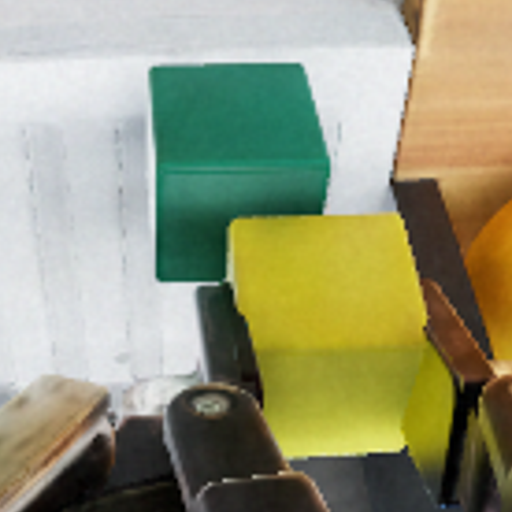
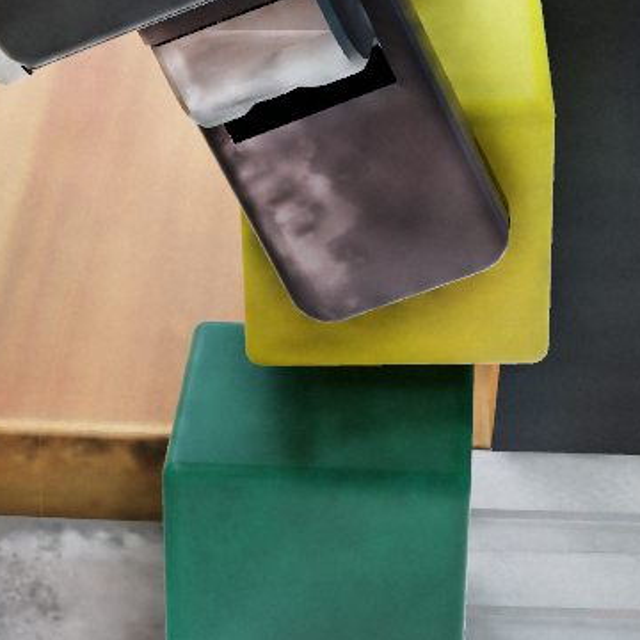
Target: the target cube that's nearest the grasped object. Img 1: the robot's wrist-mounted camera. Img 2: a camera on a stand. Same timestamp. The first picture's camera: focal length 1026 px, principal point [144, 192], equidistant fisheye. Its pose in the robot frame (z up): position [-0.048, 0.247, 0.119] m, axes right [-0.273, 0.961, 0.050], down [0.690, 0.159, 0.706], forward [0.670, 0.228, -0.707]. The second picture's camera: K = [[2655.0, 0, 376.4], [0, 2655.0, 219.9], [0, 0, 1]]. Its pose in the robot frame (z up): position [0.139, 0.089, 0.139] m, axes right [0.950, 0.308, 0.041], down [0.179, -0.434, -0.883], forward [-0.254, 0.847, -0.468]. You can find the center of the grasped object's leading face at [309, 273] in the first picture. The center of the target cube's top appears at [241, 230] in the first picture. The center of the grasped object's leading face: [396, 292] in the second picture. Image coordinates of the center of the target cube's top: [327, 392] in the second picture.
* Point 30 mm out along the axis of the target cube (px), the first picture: [262, 372]
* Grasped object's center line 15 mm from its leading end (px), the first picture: [320, 338]
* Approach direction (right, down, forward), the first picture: [-0.05, -0.71, 0.71]
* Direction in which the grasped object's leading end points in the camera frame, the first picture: [-0.01, -0.67, 0.75]
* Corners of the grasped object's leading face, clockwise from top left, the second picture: [257, 223], [535, 220], [548, 369], [243, 372]
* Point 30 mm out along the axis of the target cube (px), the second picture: [337, 121]
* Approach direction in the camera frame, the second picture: [-0.04, 0.88, 0.47]
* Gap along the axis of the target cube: 5.0 mm
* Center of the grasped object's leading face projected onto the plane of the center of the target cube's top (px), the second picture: [393, 334]
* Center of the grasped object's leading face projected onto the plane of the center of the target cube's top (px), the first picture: [305, 251]
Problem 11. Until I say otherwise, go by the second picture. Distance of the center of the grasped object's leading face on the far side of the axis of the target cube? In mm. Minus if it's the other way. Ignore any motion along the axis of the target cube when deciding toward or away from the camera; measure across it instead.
+11.9
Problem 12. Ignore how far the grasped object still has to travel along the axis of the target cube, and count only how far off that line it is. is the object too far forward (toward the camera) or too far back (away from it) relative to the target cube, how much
too far back, 11.9 mm
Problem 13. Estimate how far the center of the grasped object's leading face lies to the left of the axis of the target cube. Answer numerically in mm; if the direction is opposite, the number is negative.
-6.5
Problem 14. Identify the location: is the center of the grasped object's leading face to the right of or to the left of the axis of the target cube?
Right
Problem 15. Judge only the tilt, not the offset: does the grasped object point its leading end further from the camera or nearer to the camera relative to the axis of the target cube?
Further
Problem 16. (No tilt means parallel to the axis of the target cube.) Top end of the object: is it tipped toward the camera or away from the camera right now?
toward
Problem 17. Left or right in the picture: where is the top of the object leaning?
Left
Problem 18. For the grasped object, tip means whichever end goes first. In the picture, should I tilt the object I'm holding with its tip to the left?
Yes
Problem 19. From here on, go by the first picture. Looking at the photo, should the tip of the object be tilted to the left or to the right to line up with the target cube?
To the left.
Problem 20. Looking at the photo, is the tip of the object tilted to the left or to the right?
To the right.
